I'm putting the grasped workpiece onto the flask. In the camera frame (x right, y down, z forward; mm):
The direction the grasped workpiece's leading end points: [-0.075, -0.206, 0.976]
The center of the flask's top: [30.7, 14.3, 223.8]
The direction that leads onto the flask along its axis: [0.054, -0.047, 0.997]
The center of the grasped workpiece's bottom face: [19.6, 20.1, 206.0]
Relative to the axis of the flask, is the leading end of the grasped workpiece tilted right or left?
Left
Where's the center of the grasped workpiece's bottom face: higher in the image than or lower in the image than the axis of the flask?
Lower
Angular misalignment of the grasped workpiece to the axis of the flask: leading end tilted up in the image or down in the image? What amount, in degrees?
9° up
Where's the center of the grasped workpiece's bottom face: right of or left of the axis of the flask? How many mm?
10 mm left
